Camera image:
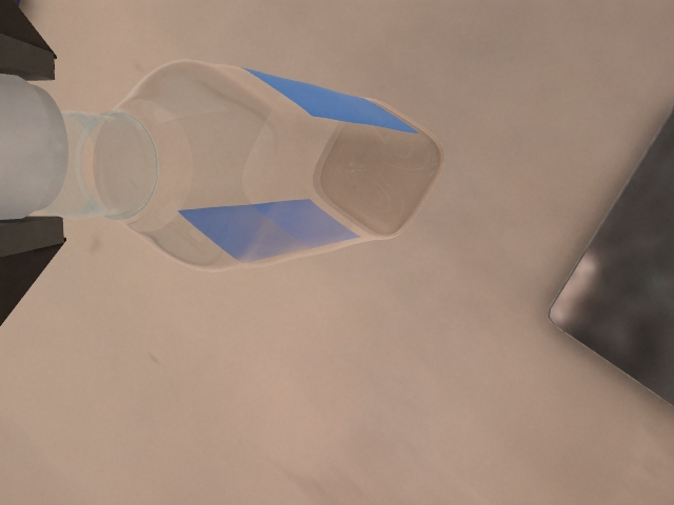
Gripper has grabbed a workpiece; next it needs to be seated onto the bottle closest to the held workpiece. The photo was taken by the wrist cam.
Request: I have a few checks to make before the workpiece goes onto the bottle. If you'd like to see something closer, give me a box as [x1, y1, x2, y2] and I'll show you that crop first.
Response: [0, 40, 230, 270]
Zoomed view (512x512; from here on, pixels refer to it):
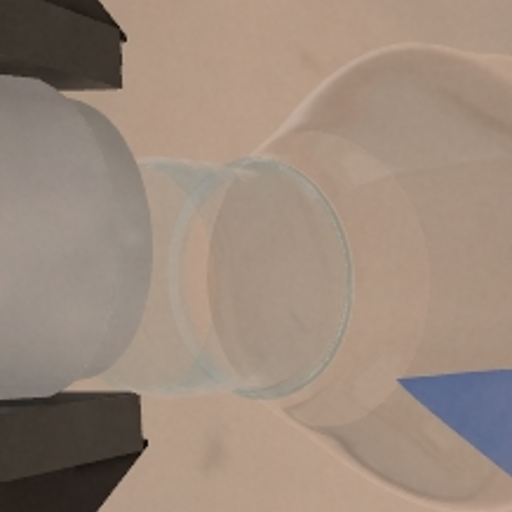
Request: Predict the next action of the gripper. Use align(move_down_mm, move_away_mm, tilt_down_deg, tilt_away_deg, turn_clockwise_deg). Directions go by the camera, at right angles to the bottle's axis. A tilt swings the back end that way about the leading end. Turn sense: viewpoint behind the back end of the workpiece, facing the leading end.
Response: align(3.9, 0.1, 0, -8, 0)
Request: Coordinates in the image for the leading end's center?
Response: (72, 241)
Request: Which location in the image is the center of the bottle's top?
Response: (147, 279)
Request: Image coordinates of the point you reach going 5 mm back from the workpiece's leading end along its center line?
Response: (25, 239)
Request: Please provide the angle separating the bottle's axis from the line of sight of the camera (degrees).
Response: 49 degrees
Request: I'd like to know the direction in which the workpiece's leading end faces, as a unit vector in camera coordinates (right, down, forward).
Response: [0.57, -0.10, 0.82]
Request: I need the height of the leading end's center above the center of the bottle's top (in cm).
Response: 0.9 cm
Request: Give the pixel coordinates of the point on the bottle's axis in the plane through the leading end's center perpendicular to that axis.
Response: (73, 278)
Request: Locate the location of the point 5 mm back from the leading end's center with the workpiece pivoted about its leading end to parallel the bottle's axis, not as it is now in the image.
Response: (29, 239)
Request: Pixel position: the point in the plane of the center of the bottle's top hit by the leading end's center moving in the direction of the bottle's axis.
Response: (146, 243)
